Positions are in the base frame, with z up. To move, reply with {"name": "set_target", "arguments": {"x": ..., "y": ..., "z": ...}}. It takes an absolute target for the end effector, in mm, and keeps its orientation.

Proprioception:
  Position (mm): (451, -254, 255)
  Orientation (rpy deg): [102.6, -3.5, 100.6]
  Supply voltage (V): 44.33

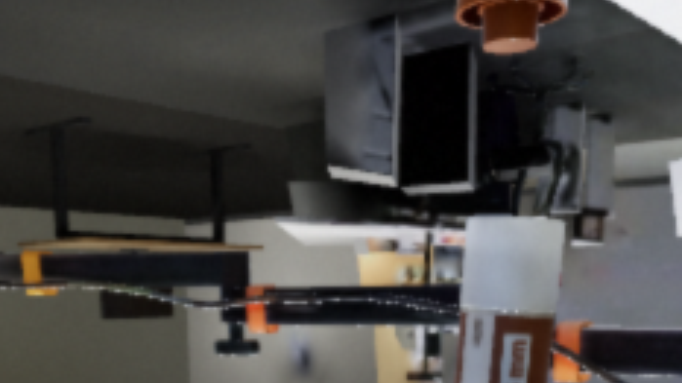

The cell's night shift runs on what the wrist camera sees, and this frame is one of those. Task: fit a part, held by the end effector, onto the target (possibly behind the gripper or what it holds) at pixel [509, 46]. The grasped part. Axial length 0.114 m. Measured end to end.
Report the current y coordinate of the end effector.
-254
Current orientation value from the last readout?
[102.6, -3.5, 100.6]
